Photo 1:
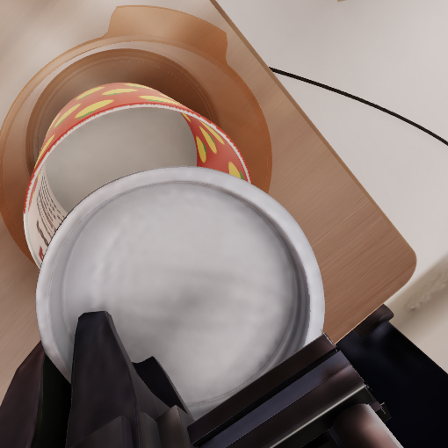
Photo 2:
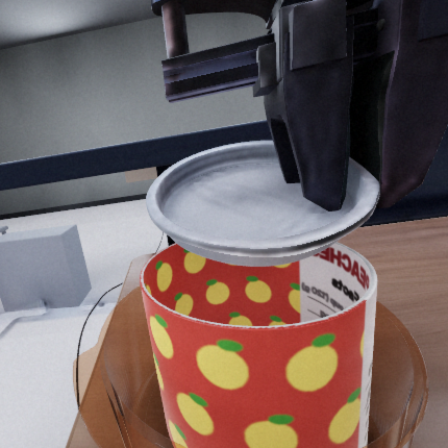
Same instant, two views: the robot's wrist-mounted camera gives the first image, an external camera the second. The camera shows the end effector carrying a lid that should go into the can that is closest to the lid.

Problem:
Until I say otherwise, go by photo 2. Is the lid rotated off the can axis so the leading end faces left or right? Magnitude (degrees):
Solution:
Left, 2°

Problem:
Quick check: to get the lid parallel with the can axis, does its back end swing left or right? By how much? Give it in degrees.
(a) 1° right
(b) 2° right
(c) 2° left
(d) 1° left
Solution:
c

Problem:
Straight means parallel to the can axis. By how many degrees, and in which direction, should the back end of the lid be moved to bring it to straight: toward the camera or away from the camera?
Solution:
19°, away from the camera

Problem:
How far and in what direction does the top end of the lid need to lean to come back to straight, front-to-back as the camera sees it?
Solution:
19° away from the camera

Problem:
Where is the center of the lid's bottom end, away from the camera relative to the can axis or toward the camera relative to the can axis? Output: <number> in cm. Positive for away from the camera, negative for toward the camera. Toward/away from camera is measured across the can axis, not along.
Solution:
+1.6

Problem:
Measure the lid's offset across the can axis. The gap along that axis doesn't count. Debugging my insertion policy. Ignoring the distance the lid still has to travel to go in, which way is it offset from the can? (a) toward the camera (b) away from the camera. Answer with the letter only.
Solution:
b

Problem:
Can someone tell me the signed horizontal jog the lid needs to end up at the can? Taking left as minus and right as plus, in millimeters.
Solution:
-3 mm

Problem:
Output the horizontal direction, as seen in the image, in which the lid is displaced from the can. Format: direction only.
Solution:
right

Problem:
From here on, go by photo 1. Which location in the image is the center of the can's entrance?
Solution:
(145, 221)

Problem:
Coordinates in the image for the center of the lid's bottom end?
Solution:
(177, 295)

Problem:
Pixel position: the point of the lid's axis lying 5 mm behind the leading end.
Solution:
(177, 302)

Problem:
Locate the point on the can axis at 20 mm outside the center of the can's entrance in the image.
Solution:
(159, 259)

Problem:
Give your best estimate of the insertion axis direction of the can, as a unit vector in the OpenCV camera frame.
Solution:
[-0.19, -0.39, 0.90]

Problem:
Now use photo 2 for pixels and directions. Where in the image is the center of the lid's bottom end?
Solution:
(247, 204)

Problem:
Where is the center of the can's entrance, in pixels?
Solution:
(242, 261)

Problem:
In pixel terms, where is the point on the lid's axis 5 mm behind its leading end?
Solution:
(246, 191)

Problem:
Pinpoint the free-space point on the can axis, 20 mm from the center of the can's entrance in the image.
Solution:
(236, 195)

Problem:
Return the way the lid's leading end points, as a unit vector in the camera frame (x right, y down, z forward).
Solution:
[0.21, 0.81, 0.55]

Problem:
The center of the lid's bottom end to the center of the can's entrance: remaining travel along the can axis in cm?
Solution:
1.4 cm

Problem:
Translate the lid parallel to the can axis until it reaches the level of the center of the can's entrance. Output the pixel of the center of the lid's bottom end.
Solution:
(249, 242)

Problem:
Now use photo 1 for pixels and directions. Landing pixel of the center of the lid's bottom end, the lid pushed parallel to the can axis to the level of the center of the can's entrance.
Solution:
(165, 267)

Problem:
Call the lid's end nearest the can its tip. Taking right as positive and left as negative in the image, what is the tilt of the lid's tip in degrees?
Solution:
6°

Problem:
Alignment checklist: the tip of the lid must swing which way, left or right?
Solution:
left
